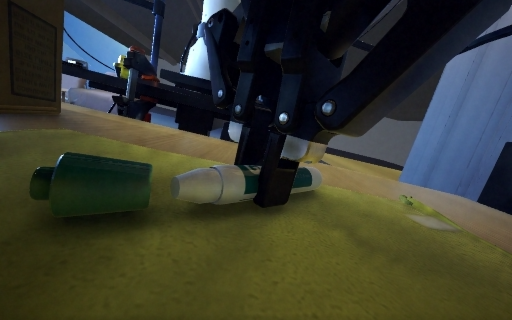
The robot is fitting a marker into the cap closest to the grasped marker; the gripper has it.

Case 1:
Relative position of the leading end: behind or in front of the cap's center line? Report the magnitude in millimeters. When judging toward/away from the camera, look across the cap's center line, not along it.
Unclear from this view: probably between 9.0 mm in front and 11.0 mm behind. I'd look again from closer, or from another side.
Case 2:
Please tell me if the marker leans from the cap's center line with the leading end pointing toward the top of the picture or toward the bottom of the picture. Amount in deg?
5° down
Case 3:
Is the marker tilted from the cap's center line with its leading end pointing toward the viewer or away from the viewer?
toward
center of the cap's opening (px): [149, 186]
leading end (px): [174, 187]
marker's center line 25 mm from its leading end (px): [228, 184]
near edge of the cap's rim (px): [151, 186]
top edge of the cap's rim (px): [151, 165]
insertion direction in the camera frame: [-0.84, -0.10, -0.53]
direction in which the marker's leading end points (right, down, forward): [-0.69, -0.04, -0.72]
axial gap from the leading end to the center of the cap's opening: 8.2 mm
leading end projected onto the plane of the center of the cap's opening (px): [149, 186]
